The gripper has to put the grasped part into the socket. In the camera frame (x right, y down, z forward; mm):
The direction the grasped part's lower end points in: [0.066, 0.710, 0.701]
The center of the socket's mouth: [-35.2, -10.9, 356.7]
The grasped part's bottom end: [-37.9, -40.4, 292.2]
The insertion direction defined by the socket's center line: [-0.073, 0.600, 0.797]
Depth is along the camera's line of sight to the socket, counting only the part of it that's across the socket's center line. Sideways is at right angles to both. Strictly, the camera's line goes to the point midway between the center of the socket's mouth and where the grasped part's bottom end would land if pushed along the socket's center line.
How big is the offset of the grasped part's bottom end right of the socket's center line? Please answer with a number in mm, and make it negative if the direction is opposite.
-9
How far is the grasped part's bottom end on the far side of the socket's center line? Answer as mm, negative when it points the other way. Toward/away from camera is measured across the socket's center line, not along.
-14
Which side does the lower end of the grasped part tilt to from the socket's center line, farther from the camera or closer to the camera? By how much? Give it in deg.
Closer, 9°
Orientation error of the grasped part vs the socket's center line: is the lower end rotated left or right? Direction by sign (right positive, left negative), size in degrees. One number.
+7
